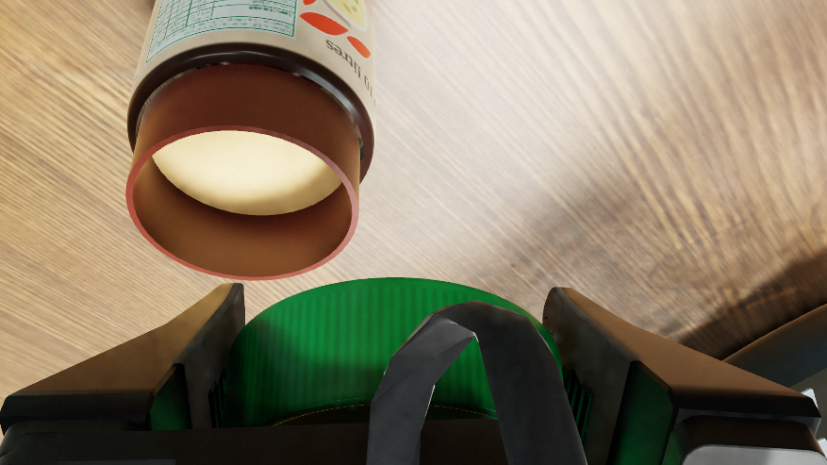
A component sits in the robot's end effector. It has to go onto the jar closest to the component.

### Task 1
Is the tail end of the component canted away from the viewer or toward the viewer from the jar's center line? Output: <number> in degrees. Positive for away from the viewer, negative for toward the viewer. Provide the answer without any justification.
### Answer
1
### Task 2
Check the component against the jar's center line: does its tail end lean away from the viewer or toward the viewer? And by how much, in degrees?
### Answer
Away, 1 degree
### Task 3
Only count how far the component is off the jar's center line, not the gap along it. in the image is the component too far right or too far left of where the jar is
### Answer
too far right
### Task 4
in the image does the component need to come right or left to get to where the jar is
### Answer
left
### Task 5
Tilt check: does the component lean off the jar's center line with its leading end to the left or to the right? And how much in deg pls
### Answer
0 degrees
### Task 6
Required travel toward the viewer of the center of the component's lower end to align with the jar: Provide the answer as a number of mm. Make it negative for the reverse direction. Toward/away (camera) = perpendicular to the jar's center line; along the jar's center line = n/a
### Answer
-17.7
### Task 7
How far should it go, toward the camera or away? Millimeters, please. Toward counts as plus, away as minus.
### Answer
-17.7 mm
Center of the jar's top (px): (243, 210)
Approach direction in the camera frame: [0.00, -0.79, 0.62]
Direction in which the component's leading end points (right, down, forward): [0.00, -0.80, 0.60]
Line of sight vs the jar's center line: 49 degrees
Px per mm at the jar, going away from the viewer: 2.6
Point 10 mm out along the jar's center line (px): (239, 240)
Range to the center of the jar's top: 24.0 cm
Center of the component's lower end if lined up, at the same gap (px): (218, 409)
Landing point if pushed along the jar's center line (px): (392, 172)
